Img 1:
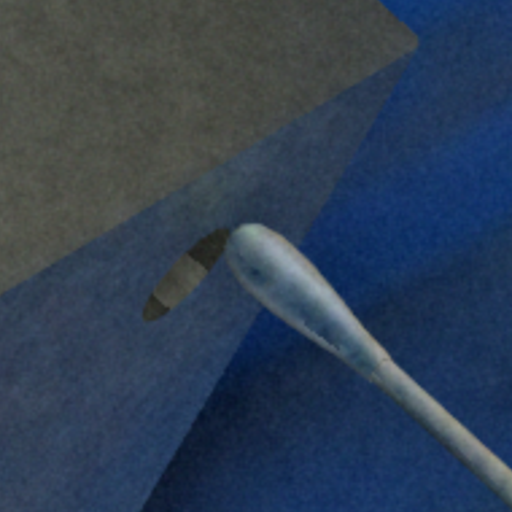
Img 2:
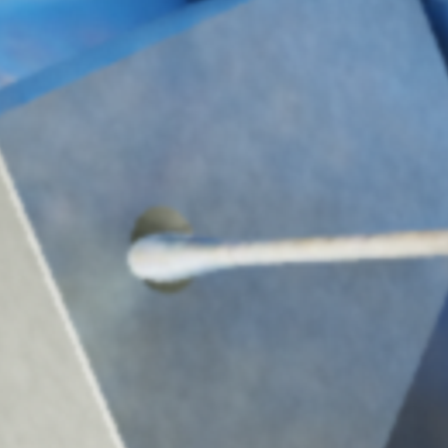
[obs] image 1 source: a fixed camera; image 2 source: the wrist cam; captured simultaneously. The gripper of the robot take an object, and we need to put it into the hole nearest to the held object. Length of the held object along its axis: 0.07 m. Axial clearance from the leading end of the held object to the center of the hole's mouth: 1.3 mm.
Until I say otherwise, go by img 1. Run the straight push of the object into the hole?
Not yet. Swing the object's rear end 7.2° away from the camera, pivoting on its leading end. Shift the object 4 mm down in the image and 3 mm away from the camera. Then guide it straight in.
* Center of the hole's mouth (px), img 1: (185, 275)
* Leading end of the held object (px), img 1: (233, 234)
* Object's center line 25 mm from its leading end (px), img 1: (482, 461)
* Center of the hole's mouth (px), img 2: (165, 249)
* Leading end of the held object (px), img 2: (136, 258)
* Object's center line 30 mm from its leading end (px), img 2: (355, 247)
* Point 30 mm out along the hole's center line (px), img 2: (389, 197)
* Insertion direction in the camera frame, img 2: [-0.71, 0.20, 0.68]
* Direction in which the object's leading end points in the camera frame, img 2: [-0.69, 0.08, 0.72]
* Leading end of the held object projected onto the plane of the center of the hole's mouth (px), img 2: (128, 260)
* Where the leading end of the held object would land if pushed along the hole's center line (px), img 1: (221, 223)
